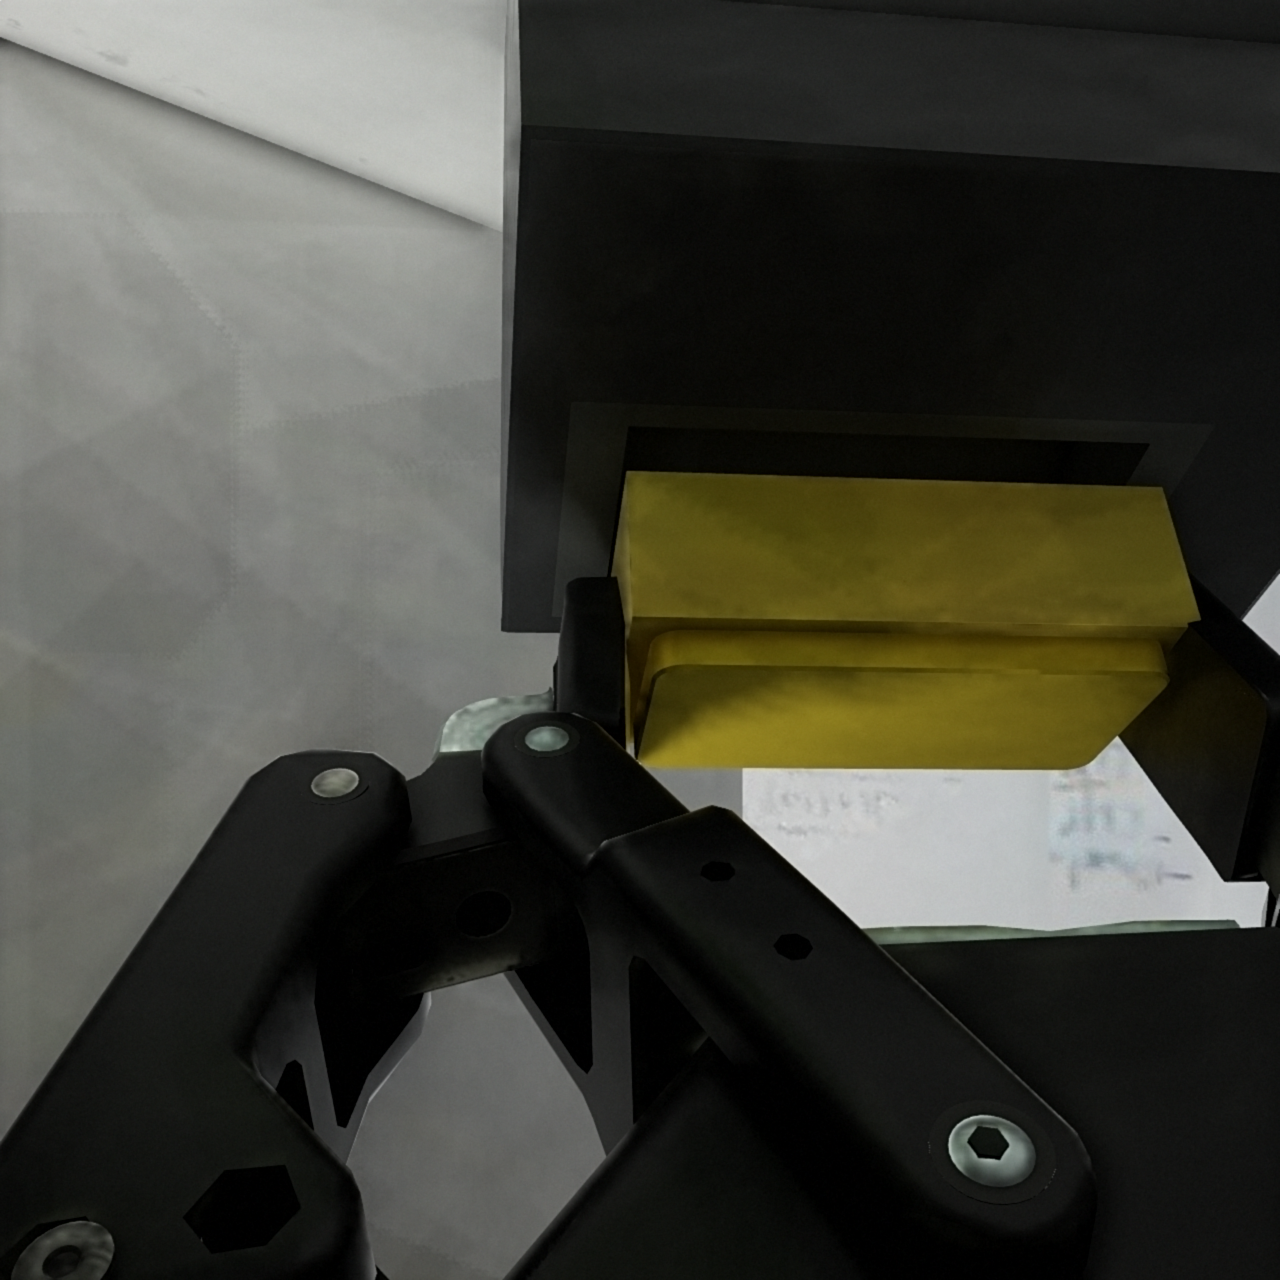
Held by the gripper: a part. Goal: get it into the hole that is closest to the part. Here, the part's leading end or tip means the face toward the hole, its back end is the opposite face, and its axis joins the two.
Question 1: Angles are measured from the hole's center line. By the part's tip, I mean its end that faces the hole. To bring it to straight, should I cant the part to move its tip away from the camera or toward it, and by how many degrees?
Tip away from the camera, 6°

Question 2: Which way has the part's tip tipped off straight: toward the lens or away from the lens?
Toward the lens, by 6°.

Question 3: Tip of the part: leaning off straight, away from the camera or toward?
Toward

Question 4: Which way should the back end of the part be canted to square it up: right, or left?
It should be canted right.

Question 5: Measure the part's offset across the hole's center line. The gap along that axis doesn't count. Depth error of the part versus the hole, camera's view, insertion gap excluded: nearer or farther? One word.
nearer

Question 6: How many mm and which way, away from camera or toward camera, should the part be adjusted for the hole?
2.4 mm away from the camera.

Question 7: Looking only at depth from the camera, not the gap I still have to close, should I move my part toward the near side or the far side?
Toward the far side.
